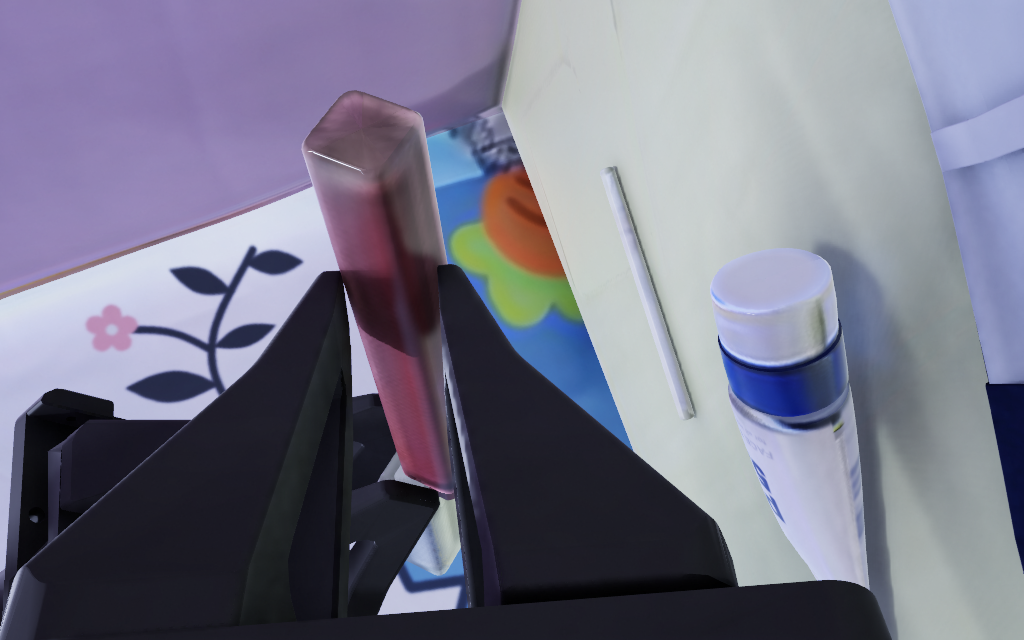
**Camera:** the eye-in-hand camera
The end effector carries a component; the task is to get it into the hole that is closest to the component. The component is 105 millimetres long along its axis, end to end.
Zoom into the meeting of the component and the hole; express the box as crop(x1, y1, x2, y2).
crop(380, 370, 540, 530)
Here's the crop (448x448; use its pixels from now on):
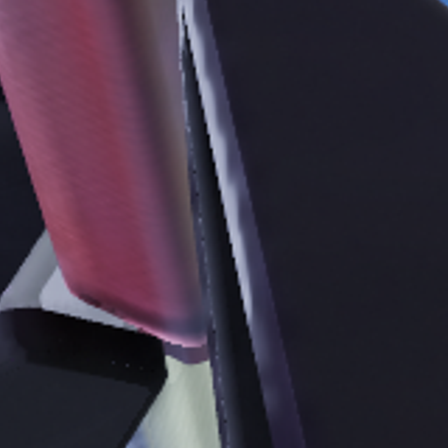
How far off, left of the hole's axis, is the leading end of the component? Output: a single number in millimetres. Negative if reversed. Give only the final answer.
-6.1
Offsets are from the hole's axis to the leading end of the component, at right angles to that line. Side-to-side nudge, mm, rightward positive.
-6.1 mm
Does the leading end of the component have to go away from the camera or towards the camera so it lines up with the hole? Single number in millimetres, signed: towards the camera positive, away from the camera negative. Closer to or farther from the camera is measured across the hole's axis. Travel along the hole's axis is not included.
-5.8
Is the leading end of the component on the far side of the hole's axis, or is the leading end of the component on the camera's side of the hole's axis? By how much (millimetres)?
Camera's side, 5.8 mm
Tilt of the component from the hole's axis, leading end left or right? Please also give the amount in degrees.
0°
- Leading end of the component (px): (187, 319)
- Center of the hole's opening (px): (93, 291)
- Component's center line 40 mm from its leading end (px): (121, 54)
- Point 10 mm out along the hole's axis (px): (75, 231)
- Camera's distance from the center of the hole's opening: 23.1 cm
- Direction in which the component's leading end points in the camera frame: [0.05, 0.53, 0.84]
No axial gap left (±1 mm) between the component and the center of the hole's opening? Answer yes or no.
No
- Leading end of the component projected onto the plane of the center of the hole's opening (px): (191, 337)
